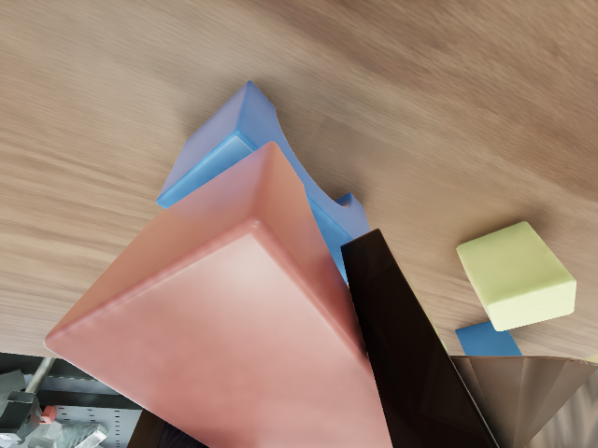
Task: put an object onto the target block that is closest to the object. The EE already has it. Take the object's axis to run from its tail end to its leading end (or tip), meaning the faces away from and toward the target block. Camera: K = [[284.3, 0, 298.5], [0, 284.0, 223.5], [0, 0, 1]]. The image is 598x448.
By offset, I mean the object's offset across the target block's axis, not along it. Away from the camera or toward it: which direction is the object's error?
Toward the camera.
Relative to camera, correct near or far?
Far
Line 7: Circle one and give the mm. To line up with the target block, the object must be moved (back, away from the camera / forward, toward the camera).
Back, away from the camera, 1.9 mm
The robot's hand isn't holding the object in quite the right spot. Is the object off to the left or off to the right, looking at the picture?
It's off to the right.
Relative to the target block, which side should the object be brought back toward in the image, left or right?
Left
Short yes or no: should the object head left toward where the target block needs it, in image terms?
Yes
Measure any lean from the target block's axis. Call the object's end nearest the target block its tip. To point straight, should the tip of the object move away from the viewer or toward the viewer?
toward
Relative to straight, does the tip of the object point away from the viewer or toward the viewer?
away
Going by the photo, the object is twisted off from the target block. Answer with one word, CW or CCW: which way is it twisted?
CW
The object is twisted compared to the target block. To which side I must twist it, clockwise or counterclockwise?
Counterclockwise
